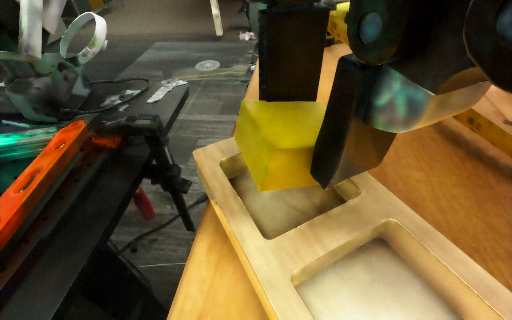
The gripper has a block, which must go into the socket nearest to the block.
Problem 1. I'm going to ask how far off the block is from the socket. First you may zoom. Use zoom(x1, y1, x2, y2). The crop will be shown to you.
zoom(180, 50, 440, 310)
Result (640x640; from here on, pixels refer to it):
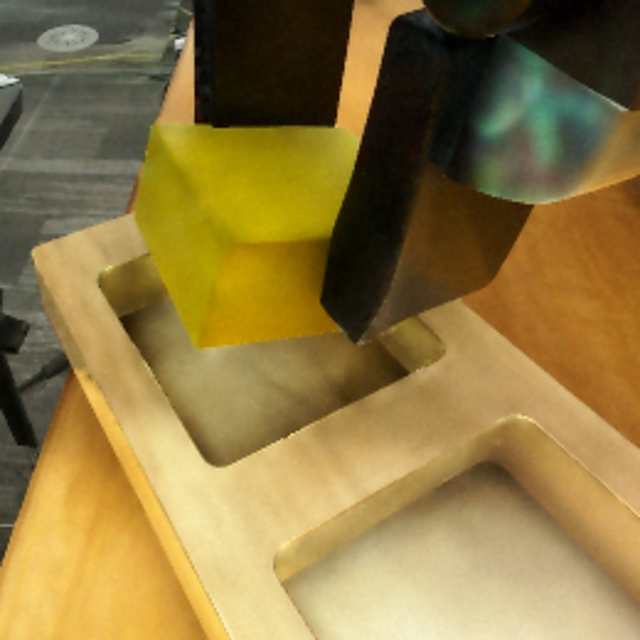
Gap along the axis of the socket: 6.9 mm

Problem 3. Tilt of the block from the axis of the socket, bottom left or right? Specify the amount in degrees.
Left, 12.6°

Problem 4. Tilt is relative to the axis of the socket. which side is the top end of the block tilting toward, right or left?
right
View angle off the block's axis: 55.2°
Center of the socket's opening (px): (260, 311)

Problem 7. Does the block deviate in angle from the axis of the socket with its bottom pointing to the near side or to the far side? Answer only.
Near side
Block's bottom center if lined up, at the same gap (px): (261, 278)
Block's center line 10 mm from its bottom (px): (284, 211)

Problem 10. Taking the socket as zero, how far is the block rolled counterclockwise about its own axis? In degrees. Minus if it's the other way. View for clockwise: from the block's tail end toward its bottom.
-8.2

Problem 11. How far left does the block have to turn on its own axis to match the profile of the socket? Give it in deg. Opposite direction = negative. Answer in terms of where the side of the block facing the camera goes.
-8.2
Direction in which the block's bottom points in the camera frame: [-0.19, 0.78, 0.60]

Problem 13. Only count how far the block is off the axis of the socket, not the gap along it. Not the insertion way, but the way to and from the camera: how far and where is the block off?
1.9 mm too far from the camera

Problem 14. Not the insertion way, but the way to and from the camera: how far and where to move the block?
1.9 mm closer to the camera
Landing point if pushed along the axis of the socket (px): (263, 302)
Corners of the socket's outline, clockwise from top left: (92, 277), (292, 201), (455, 350), (211, 475)
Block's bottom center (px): (264, 269)
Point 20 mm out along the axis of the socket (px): (265, 205)
